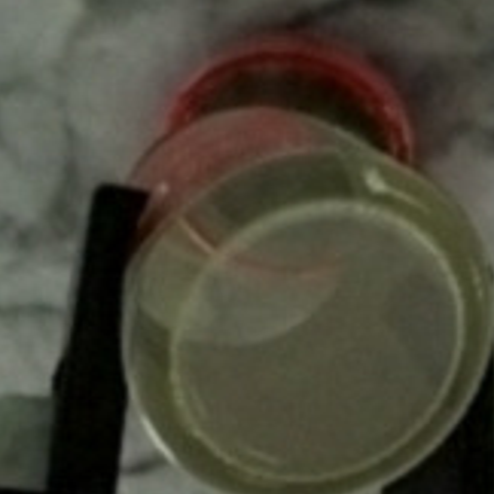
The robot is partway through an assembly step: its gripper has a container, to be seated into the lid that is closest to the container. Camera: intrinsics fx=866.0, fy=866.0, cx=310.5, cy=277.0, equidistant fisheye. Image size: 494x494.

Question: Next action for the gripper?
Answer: Swing the container's rear end 16 deg to the left and 18 deg further from the camera, pivoting on its leading end. Move the container 4.2 mm to the right and 5.3 mm nearer to the camera. Then push it straight in.
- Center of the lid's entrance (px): (282, 173)
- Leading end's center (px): (238, 230)
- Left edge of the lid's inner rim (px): (170, 139)
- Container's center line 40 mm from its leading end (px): (304, 325)
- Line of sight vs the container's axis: 20 deg
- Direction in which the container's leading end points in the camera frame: [-0.27, -0.33, 0.90]
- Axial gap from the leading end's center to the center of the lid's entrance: 14.0 mm
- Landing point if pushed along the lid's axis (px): (251, 192)
